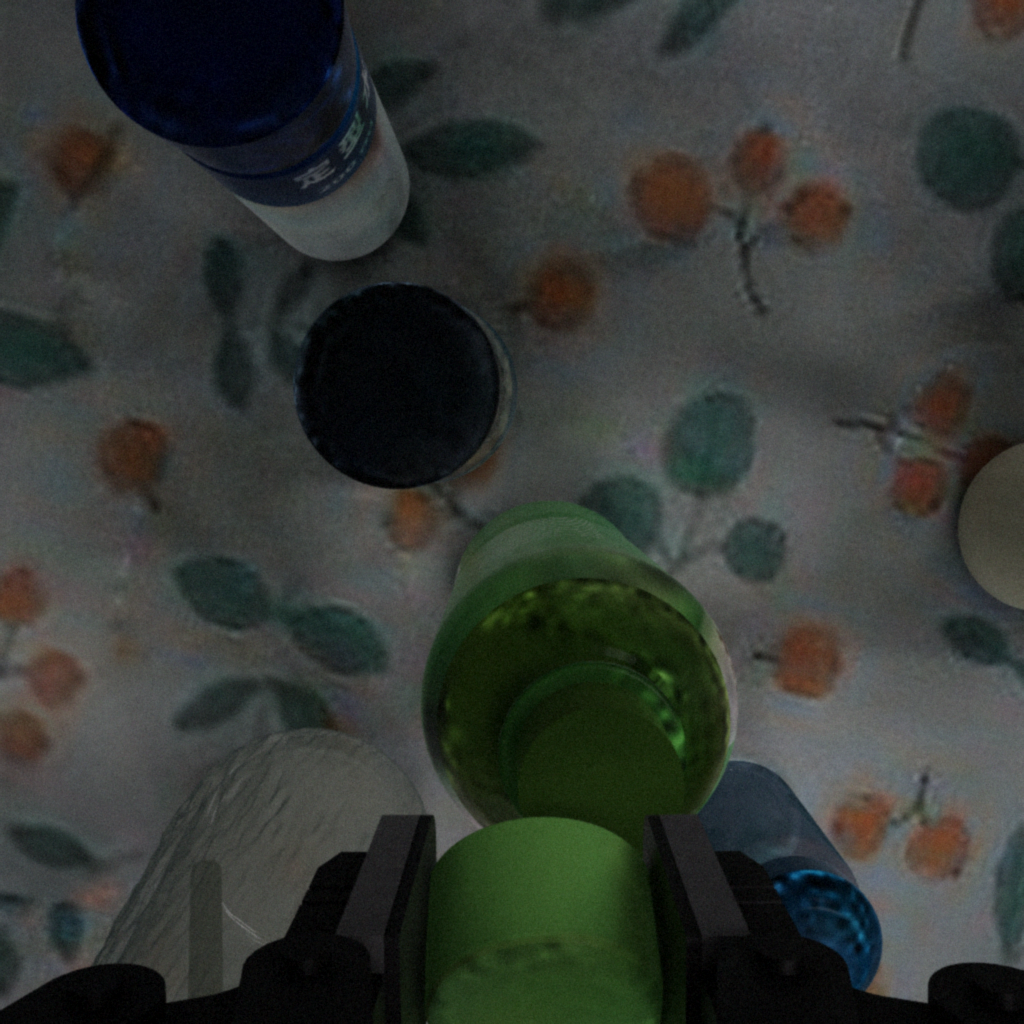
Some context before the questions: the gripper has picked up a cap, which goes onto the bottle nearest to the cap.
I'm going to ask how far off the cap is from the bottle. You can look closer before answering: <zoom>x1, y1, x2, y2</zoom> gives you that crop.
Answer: <zoom>190, 434, 780, 1024</zoom>
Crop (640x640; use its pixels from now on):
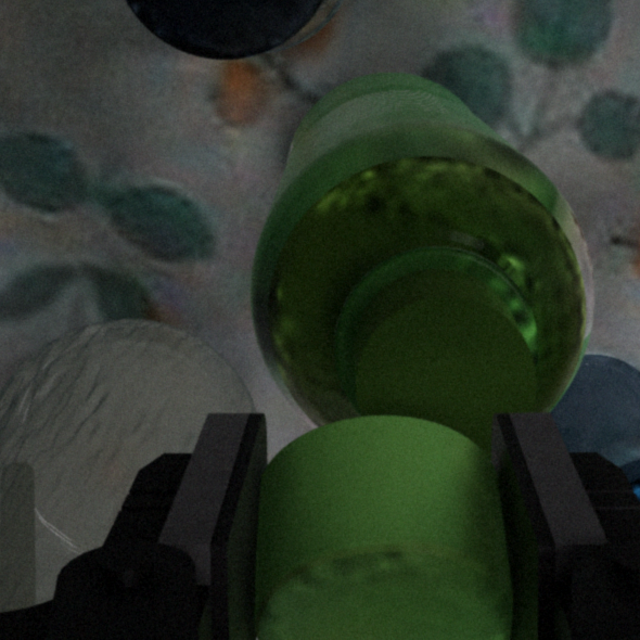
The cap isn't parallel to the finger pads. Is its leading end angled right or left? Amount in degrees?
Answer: 2.3° left
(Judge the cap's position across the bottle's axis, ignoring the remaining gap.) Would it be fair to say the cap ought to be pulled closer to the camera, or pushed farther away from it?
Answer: pulled
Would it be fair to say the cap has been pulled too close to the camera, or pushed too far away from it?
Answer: pushed
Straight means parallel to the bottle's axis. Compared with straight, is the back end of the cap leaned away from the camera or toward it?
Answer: Away from the camera
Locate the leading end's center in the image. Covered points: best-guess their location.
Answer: (378, 495)
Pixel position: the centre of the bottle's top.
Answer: (446, 385)
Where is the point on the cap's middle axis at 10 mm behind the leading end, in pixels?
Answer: (382, 569)
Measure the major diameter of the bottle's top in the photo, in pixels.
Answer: 181
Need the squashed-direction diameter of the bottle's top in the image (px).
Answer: 175
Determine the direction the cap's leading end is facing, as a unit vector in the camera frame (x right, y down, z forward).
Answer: [-0.03, -0.56, 0.83]
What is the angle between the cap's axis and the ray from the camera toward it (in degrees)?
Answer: 52.7
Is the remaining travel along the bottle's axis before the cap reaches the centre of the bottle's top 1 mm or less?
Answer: no
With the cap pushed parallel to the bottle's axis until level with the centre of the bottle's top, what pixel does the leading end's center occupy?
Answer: (372, 412)
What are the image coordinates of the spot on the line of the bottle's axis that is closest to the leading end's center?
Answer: (466, 463)
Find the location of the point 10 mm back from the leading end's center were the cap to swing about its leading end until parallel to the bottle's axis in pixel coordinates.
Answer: (381, 532)
